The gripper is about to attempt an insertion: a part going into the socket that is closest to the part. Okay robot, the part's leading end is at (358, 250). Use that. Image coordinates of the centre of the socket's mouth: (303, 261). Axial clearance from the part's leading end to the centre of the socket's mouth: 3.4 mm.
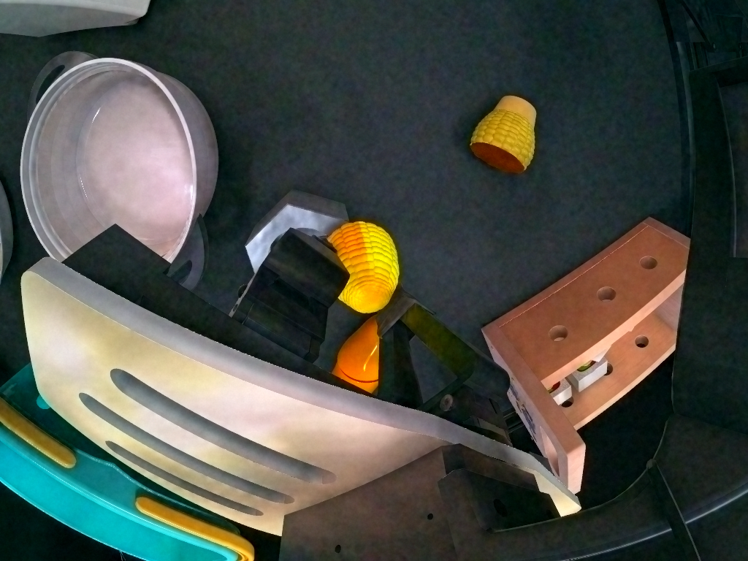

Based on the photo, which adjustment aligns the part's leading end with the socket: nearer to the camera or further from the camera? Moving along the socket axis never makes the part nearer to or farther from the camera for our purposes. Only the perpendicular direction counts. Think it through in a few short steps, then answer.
Leading end at (358, 250), socket at (303, 261)
Gap along the axis ≈ 3.4 mm
Pushed straight in, it lands at (357, 248)
Its miss has a component of 8.5 px nearer to the camera
Scale that way ≈ 1.73 px/mm
Offset = 8.5 / 1.73 = 4.9 mm
=> Further

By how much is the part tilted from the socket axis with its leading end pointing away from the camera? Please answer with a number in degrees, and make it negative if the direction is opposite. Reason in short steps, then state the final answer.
If it were straight, the part would be seen about 25° from end-on
It's seen about 35° from end-on
Its rear end leans 35 - 25 = 10° further from the camera, so its leading end points nearer to the camera
=> -10

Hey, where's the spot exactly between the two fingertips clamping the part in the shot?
(360, 268)

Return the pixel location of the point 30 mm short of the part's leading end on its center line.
(367, 288)

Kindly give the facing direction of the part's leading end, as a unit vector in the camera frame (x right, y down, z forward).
[-0.18, -0.63, 0.75]

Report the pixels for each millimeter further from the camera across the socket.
1.7

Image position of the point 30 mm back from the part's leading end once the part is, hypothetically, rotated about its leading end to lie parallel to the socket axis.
(366, 278)

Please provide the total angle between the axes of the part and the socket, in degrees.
11 degrees
